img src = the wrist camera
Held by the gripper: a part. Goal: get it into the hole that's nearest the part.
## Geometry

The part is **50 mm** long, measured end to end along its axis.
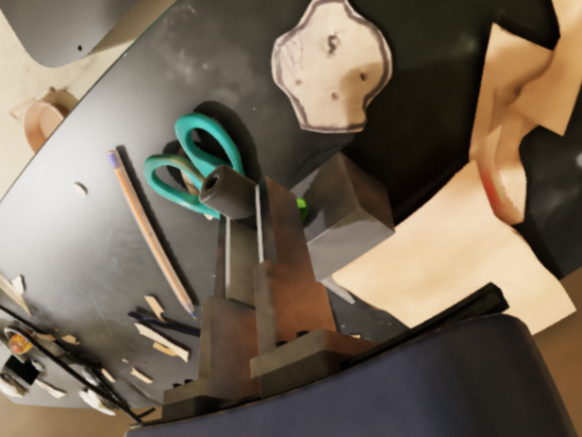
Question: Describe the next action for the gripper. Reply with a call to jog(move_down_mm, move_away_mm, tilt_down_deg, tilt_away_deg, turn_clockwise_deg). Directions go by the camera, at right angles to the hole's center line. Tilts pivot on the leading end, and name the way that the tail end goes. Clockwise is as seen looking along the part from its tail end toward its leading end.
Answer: jog(-5.0, 7.2, -1, 2, 0)
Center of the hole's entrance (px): (291, 217)
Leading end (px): (288, 226)
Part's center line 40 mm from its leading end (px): (227, 190)
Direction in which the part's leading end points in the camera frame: [0.67, 0.54, 0.51]
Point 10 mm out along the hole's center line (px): (278, 209)
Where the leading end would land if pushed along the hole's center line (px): (293, 229)
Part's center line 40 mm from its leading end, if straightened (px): (227, 189)
